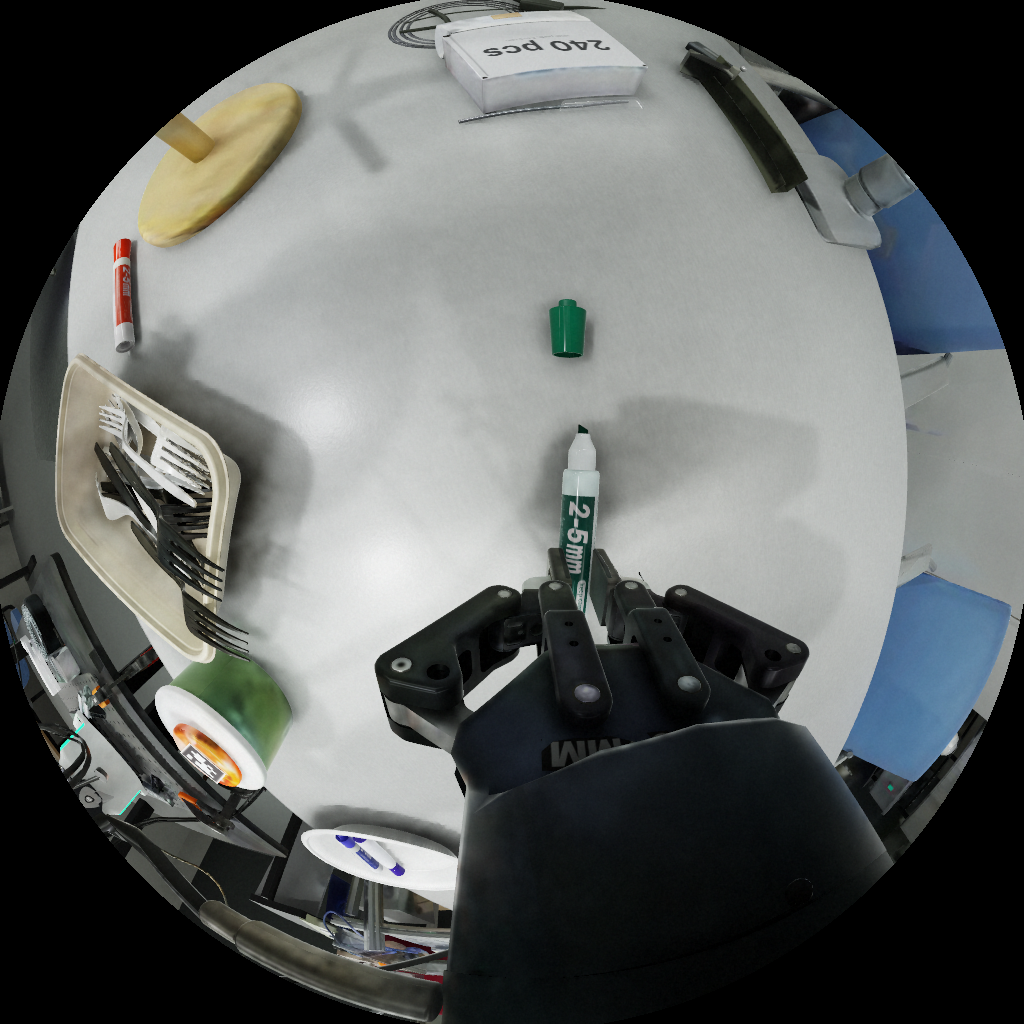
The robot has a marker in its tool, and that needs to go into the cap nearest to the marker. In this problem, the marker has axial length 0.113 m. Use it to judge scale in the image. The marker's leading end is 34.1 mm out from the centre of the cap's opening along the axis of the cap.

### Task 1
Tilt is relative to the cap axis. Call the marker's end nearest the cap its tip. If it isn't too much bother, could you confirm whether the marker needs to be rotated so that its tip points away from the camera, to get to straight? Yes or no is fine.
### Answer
No
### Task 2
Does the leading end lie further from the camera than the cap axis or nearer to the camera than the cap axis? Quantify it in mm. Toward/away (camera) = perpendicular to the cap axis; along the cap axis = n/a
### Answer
Can't tell exactly from this view: somewhere between 6.0 mm nearer and 5.0 mm further. A closer look or another angle would help.
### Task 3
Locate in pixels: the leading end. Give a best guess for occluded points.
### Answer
[581, 424]
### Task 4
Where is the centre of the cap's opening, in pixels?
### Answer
[567, 355]
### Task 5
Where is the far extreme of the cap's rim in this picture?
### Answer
[567, 357]
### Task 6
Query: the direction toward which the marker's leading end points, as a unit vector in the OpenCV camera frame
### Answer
[0.04, -0.99, -0.13]
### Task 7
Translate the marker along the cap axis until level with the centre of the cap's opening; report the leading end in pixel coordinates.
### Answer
[582, 353]
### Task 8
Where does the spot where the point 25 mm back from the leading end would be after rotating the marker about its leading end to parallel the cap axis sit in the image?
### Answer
[579, 476]
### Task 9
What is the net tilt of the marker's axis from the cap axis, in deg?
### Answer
7
